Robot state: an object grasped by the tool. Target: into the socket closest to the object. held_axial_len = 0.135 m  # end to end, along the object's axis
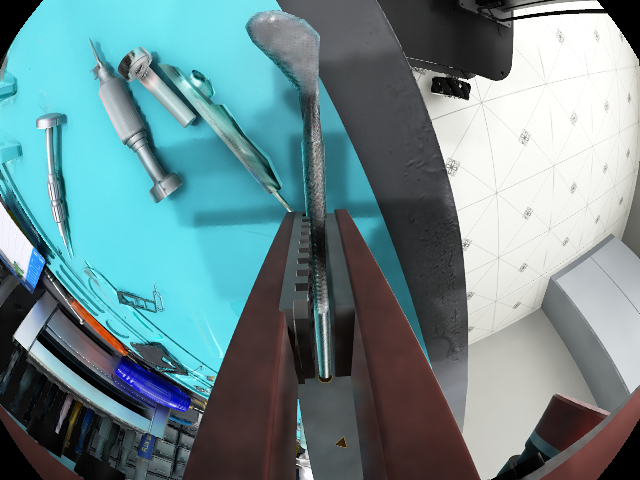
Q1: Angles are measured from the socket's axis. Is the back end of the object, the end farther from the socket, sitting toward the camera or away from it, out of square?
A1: Away from it
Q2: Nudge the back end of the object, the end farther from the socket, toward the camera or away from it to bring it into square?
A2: Toward the camera
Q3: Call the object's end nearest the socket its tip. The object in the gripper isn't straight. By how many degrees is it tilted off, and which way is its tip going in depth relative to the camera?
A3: 4.0°, tip toward the camera
